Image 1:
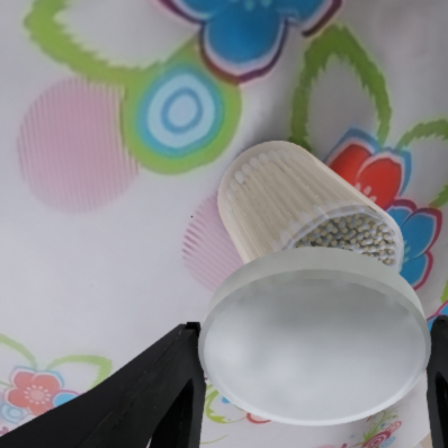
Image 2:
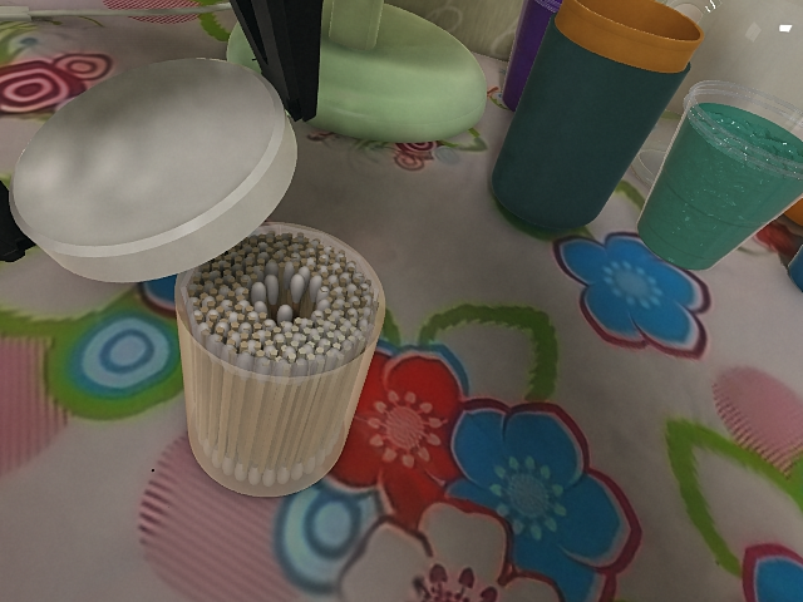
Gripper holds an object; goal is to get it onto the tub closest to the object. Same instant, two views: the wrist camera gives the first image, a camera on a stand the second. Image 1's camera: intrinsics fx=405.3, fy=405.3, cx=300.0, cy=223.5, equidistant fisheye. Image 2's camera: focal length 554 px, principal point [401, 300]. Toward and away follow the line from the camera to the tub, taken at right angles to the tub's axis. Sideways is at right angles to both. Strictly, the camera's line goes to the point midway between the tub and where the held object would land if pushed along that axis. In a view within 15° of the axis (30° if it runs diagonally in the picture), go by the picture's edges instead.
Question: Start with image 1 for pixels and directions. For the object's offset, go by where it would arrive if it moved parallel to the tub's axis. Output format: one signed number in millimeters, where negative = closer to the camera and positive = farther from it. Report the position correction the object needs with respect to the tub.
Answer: 20

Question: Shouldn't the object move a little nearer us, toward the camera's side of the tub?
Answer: No

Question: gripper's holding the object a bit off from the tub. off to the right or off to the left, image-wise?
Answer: to the left

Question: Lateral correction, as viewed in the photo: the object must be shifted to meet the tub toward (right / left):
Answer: Right

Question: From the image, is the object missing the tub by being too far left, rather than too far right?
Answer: Yes

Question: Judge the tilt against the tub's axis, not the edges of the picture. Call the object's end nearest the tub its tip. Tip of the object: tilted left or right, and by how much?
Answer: Right by 21°
